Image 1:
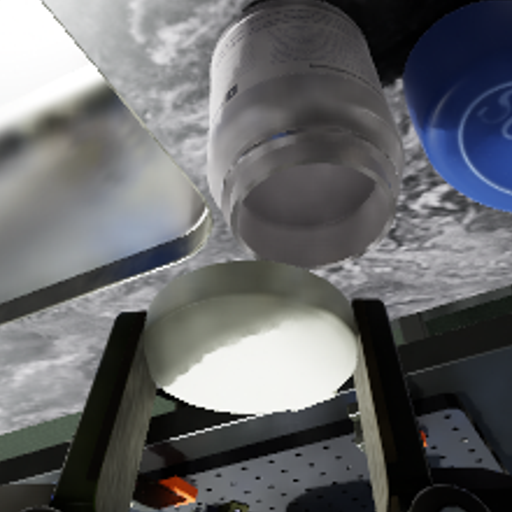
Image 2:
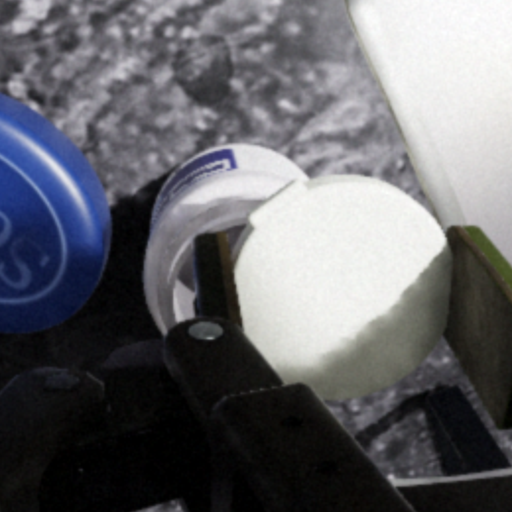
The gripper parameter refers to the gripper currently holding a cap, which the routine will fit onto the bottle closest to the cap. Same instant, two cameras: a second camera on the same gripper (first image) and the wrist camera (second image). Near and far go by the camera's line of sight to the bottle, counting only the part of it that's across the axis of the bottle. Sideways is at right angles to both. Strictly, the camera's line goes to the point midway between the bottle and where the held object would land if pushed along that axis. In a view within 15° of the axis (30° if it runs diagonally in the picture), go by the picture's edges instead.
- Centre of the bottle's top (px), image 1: (313, 220)
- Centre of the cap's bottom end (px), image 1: (250, 327)
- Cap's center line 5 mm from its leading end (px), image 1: (250, 349)
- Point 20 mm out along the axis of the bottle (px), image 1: (324, 296)
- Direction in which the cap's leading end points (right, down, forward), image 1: [-0.01, -0.62, 0.78]
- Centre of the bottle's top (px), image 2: (252, 300)
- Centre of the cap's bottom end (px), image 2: (337, 283)
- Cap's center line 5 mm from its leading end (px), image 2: (343, 292)
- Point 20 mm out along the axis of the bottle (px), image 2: (260, 333)
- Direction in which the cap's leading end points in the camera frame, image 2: [-0.03, -0.25, 0.97]
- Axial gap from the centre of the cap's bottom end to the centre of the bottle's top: 20.0 mm
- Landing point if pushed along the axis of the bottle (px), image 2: (322, 254)
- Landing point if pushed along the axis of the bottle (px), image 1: (248, 251)
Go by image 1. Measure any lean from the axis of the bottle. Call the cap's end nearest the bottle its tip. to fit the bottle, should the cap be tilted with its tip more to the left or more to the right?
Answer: left
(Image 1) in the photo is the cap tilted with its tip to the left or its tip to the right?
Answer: right
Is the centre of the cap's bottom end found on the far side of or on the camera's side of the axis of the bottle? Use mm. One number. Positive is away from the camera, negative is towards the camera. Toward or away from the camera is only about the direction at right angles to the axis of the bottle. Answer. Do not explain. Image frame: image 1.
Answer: +9.1
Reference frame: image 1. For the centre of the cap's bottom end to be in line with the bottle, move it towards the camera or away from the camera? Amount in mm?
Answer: Towards, 9.1 mm
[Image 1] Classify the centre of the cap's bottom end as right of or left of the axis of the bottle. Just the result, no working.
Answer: Left
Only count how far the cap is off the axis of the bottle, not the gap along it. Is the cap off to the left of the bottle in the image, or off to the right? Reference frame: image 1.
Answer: It's off to the left.
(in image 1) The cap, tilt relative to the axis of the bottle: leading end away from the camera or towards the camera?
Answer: Away
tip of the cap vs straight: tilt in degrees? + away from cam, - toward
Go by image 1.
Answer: +2°
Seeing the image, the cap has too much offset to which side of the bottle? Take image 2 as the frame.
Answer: The right
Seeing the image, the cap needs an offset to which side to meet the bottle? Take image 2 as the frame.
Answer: The left
